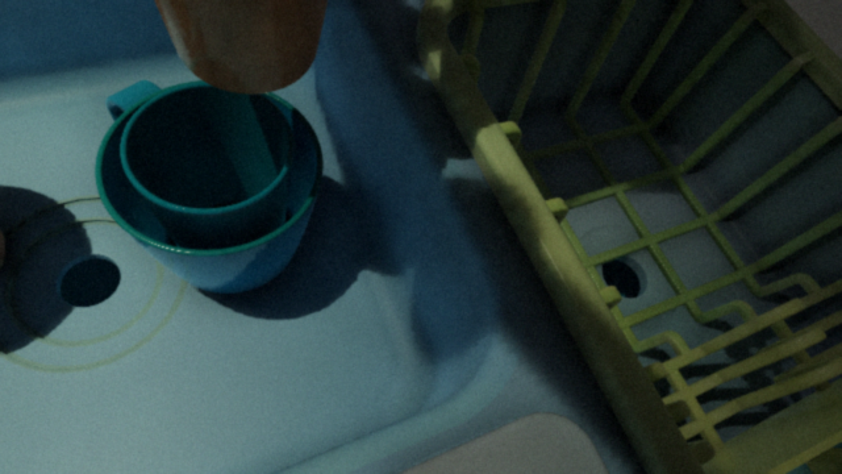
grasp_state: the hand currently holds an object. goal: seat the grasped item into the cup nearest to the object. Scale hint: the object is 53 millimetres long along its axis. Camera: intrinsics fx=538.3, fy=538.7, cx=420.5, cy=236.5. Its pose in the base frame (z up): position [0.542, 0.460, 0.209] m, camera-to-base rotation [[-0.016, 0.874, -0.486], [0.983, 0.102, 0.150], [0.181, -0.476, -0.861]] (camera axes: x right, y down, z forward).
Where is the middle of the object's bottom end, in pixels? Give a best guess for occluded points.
(248, 42)
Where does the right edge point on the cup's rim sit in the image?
(287, 133)
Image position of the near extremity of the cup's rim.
(220, 207)
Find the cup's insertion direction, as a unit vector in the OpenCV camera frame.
[-0.18, 0.48, 0.86]
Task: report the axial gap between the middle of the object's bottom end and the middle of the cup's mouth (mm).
23.6 mm
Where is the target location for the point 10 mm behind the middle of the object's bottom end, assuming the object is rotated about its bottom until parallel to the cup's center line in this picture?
(243, 4)
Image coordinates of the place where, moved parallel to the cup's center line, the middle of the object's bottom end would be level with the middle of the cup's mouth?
(257, 113)
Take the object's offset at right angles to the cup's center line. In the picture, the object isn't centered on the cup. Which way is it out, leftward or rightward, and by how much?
Rightward, 12.5 mm
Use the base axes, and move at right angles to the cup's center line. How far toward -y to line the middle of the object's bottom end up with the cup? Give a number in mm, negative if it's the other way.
9.5
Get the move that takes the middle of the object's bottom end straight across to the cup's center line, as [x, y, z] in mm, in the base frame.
[11.3, -9.5, 0.0]
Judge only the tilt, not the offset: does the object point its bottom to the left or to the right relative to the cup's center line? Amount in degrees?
left, 1°
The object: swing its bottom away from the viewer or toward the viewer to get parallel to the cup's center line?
toward
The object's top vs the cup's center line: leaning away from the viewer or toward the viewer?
toward
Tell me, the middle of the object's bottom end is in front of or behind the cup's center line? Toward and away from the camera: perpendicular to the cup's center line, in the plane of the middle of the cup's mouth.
behind
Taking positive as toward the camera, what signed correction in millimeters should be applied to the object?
+7.9 mm
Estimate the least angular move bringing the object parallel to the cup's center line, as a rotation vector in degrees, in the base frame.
[2, -4, 0]
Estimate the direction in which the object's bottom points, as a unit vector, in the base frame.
[-0.06, -0.03, -1.00]
